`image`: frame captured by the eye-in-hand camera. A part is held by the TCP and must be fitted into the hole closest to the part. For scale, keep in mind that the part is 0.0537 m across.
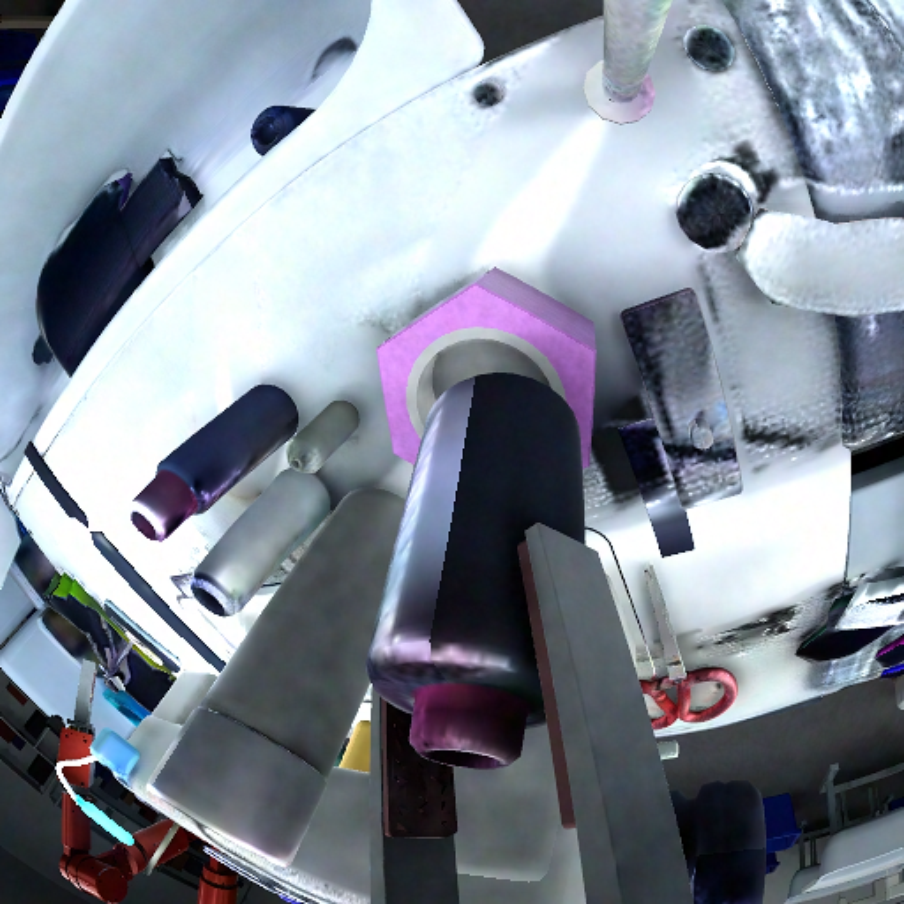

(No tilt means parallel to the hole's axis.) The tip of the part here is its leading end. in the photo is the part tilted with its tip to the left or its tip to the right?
left
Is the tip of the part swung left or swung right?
It's swung left.
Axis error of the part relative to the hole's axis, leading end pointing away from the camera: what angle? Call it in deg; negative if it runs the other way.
-5
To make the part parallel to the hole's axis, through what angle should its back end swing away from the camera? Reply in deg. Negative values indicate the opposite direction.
-5
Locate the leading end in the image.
[502, 435]
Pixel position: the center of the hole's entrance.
[483, 407]
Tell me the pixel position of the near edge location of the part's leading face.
[529, 375]
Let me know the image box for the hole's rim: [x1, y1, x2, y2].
[416, 339, 554, 467]
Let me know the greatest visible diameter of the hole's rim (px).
142
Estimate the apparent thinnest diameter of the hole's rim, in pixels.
125
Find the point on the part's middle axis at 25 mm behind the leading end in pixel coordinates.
[497, 483]
